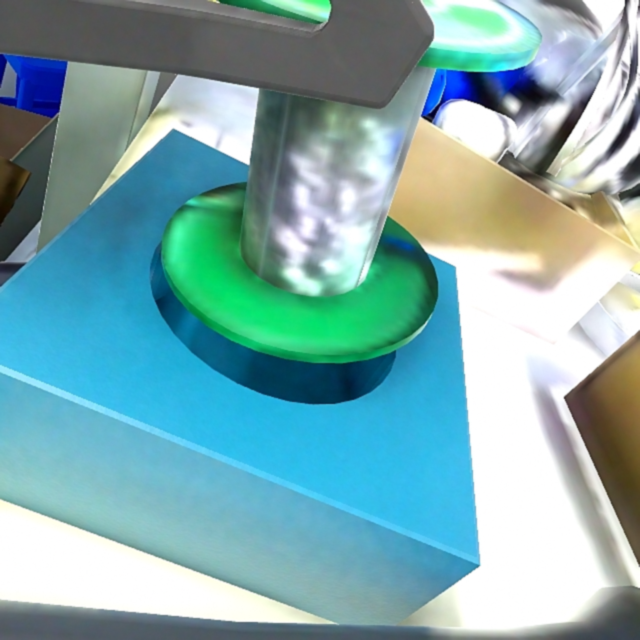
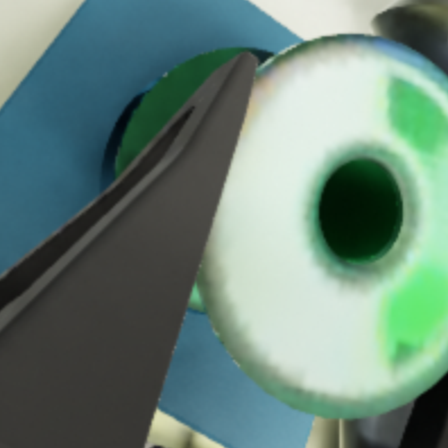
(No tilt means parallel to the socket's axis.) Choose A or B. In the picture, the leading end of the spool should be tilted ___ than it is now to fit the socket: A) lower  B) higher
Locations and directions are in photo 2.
A
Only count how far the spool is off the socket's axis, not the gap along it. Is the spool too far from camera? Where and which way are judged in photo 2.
Yes
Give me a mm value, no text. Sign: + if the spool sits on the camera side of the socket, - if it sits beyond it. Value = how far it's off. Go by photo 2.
-0.7
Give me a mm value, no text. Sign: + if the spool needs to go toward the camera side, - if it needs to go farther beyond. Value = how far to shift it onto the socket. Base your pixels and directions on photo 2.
0.7
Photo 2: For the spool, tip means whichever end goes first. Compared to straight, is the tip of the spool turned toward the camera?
No
